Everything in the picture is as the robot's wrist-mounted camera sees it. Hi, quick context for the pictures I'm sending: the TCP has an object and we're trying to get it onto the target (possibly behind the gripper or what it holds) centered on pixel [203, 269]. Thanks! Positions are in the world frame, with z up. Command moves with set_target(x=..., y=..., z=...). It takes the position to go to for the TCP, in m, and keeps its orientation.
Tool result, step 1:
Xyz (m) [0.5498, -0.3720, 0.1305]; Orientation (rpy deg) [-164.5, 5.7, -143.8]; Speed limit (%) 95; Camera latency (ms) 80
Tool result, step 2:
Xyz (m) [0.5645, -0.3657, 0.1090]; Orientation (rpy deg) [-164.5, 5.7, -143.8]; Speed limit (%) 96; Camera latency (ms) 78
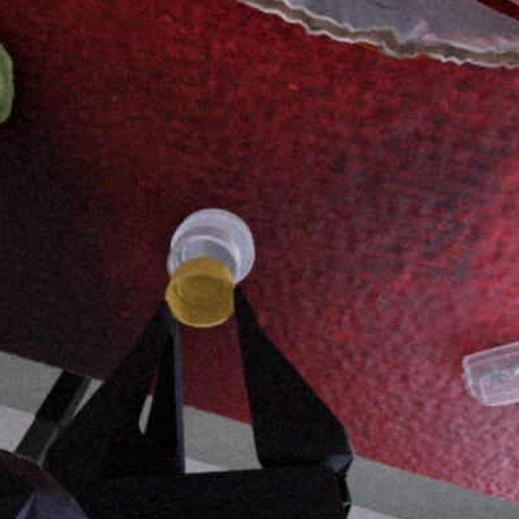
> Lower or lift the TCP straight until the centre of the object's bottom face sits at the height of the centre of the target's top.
set_target(x=0.5645, y=-0.3657, z=0.1042)
